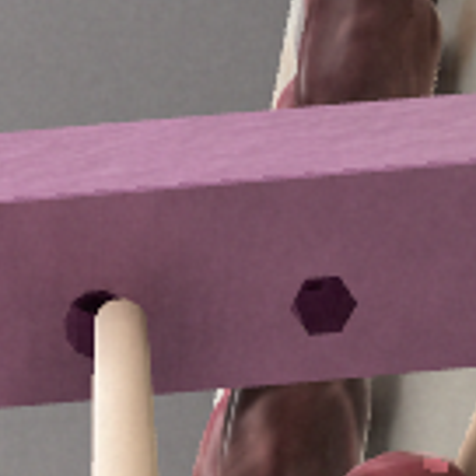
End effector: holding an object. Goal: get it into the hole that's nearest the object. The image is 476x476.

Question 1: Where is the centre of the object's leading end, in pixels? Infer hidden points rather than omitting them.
[120, 322]
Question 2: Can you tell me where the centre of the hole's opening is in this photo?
[98, 325]
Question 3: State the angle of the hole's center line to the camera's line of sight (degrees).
16°
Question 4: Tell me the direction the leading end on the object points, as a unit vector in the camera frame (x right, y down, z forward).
[-0.04, -0.38, 0.92]
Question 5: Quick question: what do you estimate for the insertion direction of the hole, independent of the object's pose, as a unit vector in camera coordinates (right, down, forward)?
[-0.05, -0.39, 0.92]
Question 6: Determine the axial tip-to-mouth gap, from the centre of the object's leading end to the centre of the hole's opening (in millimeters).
1 mm
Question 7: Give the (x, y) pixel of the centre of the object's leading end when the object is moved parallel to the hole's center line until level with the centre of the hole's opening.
[120, 318]
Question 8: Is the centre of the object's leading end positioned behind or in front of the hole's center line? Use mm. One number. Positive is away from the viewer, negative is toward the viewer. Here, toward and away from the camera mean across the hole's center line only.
0
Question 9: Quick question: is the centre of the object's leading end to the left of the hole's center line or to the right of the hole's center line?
Right
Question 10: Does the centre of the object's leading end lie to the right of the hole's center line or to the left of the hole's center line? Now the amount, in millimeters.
Right, 2 mm
